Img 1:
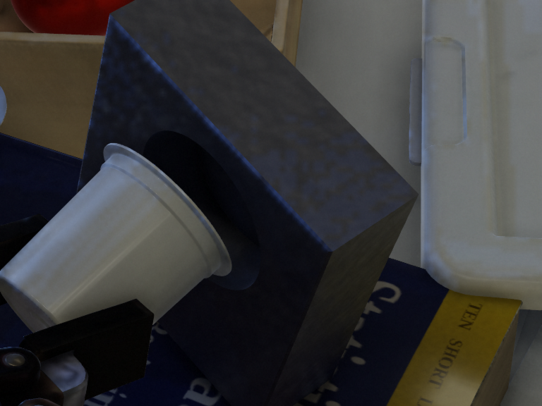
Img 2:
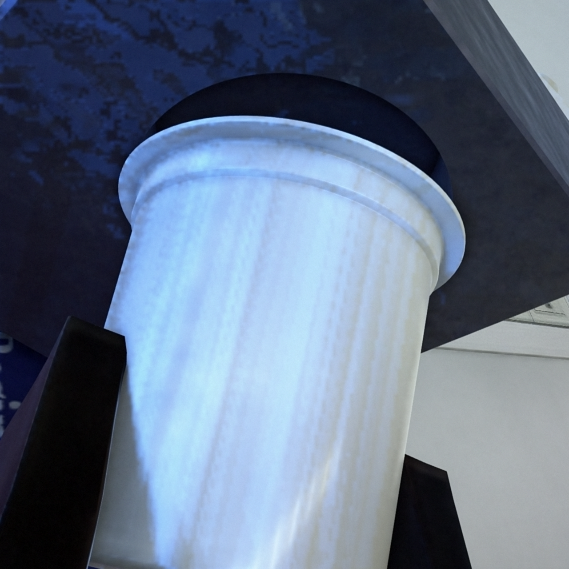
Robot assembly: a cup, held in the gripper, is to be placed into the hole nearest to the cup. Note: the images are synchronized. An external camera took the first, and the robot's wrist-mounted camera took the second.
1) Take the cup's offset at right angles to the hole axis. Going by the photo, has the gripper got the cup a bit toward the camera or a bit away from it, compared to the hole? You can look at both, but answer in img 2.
A bit toward the camera, 6 mm.
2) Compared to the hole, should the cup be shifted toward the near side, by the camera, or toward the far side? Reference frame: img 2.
Toward the far side, 6 mm.
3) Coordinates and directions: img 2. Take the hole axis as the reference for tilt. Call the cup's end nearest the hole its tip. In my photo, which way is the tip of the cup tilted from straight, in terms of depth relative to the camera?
Toward the camera
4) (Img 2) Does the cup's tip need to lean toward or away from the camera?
It needs to lean away from the camera.
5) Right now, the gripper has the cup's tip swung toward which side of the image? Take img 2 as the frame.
Right
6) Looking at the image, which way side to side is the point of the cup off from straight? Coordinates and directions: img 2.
Right
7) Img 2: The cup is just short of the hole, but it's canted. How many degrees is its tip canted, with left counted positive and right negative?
-5.3°
